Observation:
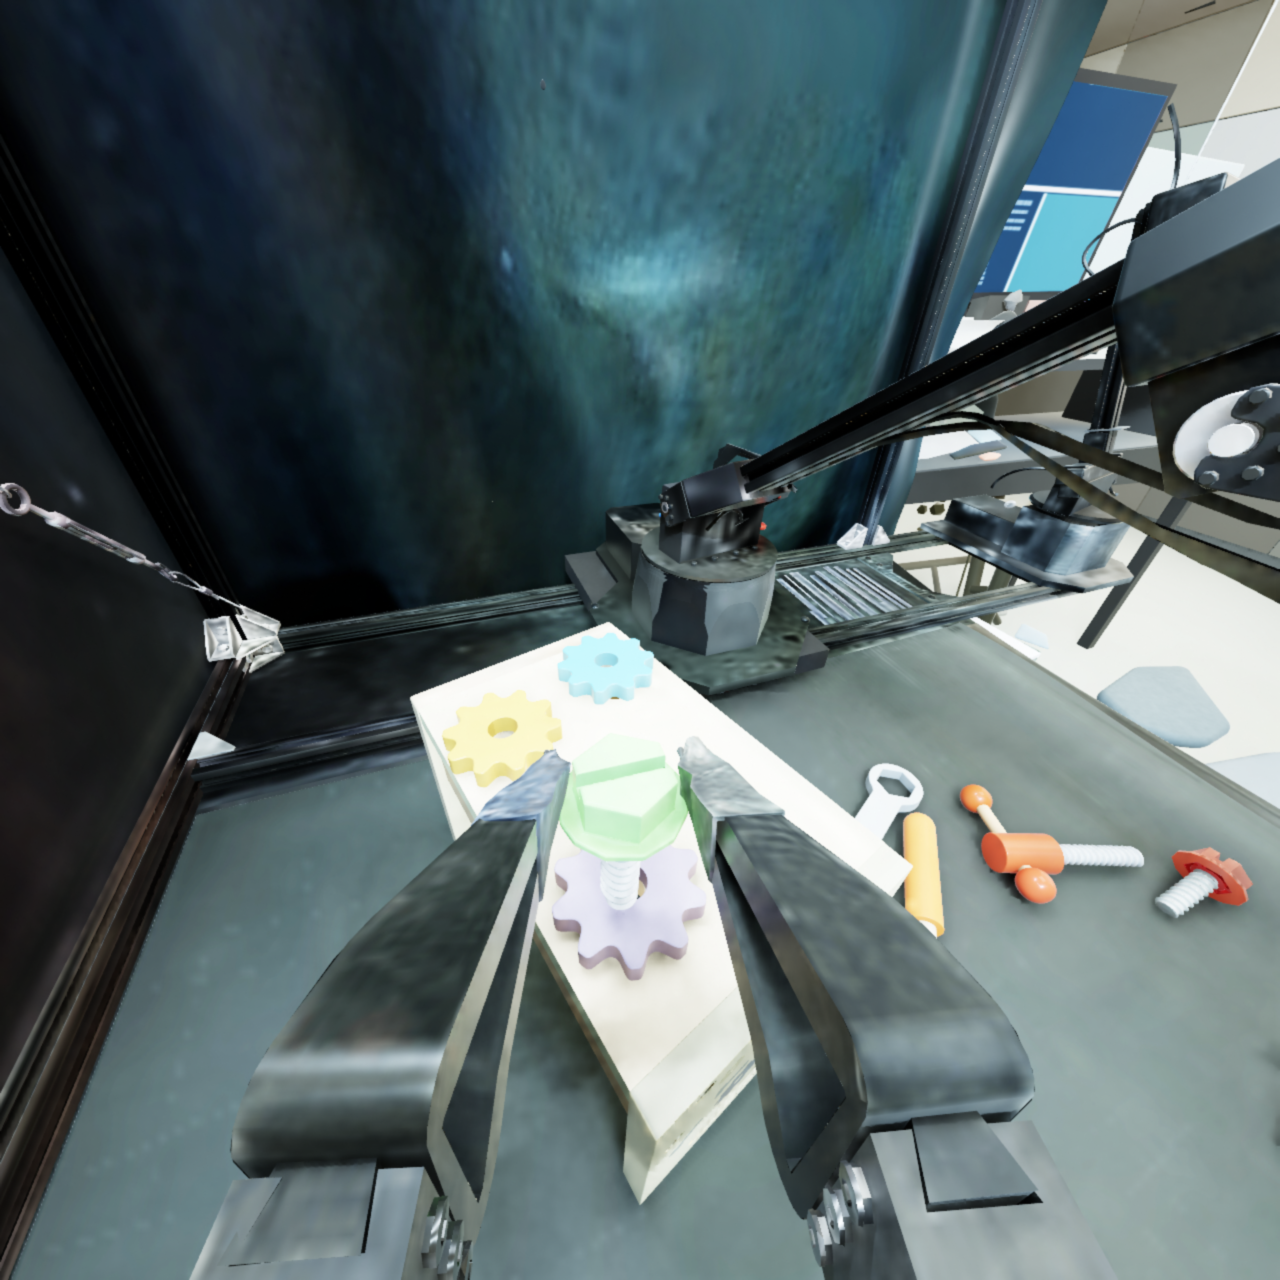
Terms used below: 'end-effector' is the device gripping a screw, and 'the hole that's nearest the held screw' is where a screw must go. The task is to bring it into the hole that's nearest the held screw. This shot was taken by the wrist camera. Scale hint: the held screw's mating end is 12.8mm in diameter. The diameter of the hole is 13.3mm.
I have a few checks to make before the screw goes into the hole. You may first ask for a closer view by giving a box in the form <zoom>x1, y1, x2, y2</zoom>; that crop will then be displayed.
<zoom>540, 780, 750, 990</zoom>
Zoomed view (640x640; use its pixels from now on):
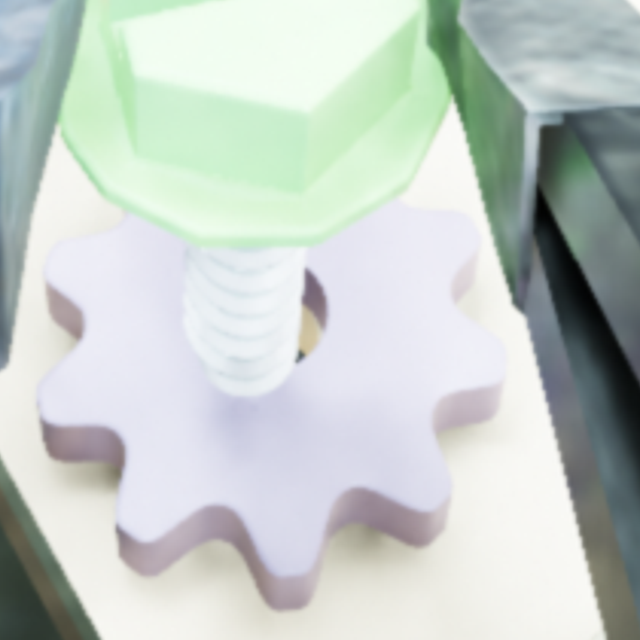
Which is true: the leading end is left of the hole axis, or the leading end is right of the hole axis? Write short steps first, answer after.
Leading end at (246, 345), hole at (269, 309)
Gap along the axis ≈ 9.1 mm
Pushed straight in, it lands at (246, 389)
Its miss has a component of 21.7 px left
Scale that way ≈ 8.98 px/mm
Offset = 21.7 / 8.98 = 2.4 mm
=> left
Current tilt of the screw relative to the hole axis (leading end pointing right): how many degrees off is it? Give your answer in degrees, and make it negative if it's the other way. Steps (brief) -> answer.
Leading end at (246, 345)
50 mm back along its center line: (260, 46)
If it were straight, that would be at (248, 43)
The difference has a component of 12.9 px right
At about 11.58 px/mm, that's 12.9 / 11.58 = 1.1 mm
Its top leans asin(1.1 / 50) = 1° that way, so its leading end points left
=> -1
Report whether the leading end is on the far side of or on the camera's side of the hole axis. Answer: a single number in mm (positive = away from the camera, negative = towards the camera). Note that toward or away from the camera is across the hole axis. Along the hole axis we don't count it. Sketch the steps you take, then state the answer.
Leading end at (246, 345), hole at (269, 309)
Gap along the axis ≈ 9.1 mm
Pushed straight in, it lands at (246, 389)
Its miss has a component of 79.3 px towards the camera
Scale that way ≈ 8.94 px/mm
Offset = 79.3 / 8.94 = 8.9 mm
=> -8.9
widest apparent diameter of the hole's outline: 117 px
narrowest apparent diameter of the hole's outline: 114 px
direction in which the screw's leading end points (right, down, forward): [-0.05, 0.81, 0.58]
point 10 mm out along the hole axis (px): (270, 261)
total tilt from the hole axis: 1°
